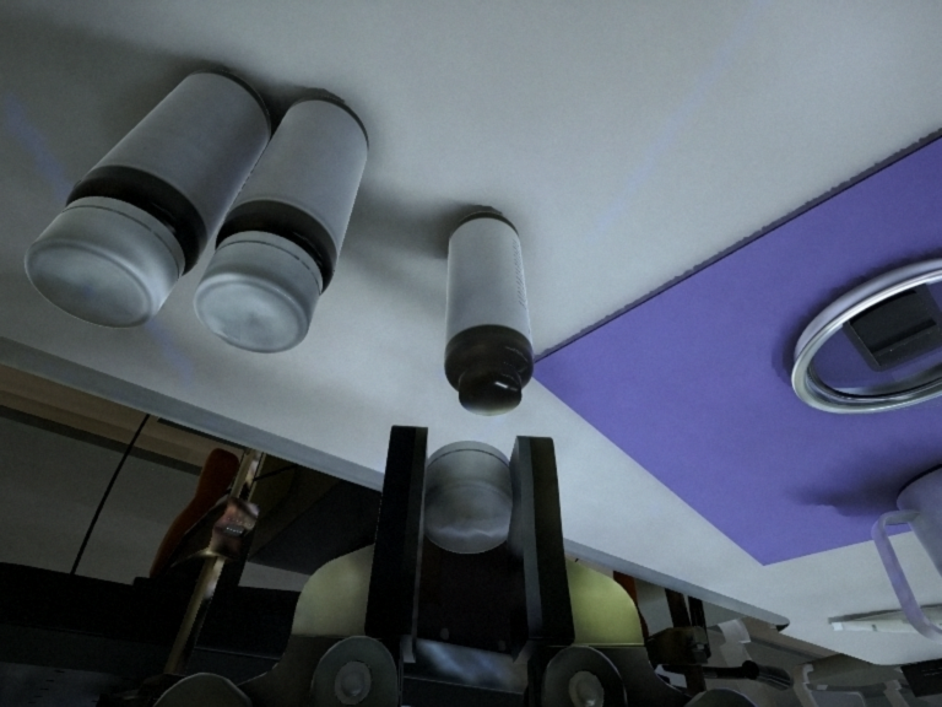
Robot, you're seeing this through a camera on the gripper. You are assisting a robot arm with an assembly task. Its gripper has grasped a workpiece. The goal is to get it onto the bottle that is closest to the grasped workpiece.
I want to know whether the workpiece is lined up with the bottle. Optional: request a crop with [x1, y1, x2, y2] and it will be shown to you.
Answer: [330, 340, 570, 580]
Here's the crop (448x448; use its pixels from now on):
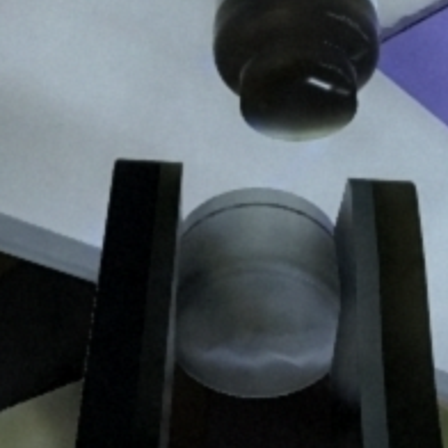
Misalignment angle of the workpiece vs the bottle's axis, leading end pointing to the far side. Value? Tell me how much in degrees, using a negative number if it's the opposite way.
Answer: +20.8
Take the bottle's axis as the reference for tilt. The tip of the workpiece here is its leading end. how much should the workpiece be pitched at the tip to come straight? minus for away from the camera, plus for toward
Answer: +20.8°
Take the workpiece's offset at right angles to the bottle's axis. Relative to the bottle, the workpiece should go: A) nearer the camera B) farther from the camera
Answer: A
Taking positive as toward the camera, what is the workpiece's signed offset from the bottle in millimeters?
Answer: -4.8 mm
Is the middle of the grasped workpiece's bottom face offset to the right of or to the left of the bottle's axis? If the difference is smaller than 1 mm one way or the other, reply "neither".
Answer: Left
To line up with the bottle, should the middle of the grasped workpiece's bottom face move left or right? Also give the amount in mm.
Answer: Right, 5.8 mm
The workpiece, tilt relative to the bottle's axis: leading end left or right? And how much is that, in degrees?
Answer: Left, 0.8°
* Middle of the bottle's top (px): [298, 107]
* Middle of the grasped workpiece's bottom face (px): [257, 254]
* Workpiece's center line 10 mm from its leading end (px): [257, 312]
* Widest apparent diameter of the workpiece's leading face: 170 px
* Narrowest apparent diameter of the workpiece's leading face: 132 px
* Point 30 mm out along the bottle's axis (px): [307, 317]
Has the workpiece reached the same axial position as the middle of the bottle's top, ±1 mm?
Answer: No
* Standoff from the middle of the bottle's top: 19.4 mm
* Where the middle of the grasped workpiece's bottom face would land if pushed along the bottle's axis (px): [256, 129]
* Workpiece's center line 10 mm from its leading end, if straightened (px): [257, 331]
